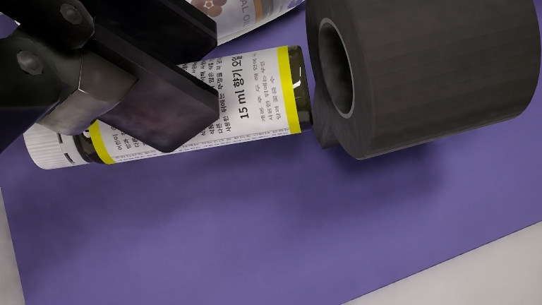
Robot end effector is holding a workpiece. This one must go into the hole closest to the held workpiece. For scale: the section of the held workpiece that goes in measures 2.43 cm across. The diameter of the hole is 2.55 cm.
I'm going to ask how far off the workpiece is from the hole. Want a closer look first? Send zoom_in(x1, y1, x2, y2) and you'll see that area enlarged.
zoom_in(190, 0, 410, 220)
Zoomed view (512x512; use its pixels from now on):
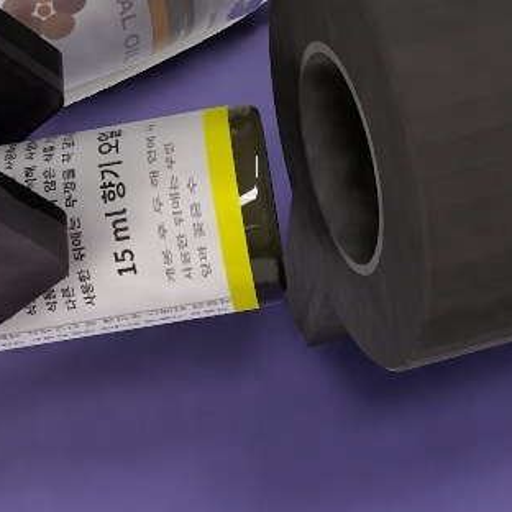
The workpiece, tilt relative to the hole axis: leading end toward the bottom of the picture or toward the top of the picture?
down
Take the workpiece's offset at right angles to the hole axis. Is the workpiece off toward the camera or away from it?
away
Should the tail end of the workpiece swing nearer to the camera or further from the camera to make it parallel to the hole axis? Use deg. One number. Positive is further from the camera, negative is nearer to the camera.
-14
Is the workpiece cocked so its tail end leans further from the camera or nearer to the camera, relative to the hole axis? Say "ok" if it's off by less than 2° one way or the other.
further
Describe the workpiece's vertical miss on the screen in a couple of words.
Too far down
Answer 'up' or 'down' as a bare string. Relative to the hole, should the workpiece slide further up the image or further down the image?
up
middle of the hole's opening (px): (338, 159)
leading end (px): (274, 202)
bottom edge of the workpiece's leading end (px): (289, 301)
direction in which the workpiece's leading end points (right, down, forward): [0.98, -0.15, -0.08]
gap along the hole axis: 8.1 mm
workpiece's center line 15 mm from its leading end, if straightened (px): (151, 232)
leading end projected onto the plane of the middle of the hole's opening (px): (339, 186)
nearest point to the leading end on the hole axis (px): (272, 176)
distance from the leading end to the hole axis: 3.7 mm
